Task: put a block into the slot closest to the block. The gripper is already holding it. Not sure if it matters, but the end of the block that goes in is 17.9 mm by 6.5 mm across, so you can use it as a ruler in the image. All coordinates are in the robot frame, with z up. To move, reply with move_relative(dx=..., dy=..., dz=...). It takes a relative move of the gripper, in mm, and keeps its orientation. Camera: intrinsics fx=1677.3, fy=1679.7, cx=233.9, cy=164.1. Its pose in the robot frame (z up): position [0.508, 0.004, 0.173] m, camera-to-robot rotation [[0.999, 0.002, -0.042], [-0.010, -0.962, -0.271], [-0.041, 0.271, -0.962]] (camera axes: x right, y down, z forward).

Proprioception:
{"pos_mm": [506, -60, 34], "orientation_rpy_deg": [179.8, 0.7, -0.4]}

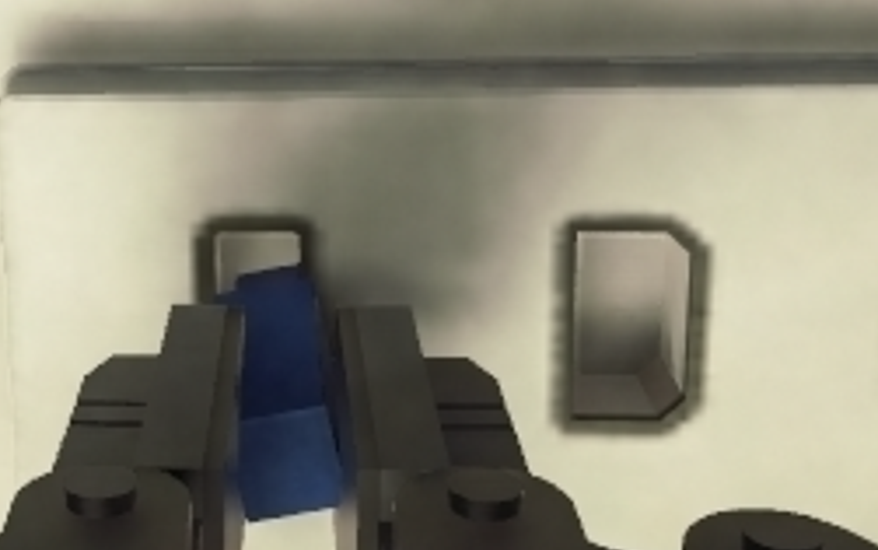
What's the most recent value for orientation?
[179.8, 0.7, -0.4]
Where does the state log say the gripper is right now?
[506, -60, 34]
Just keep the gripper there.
move_relative(dx=0, dy=0, dz=0)
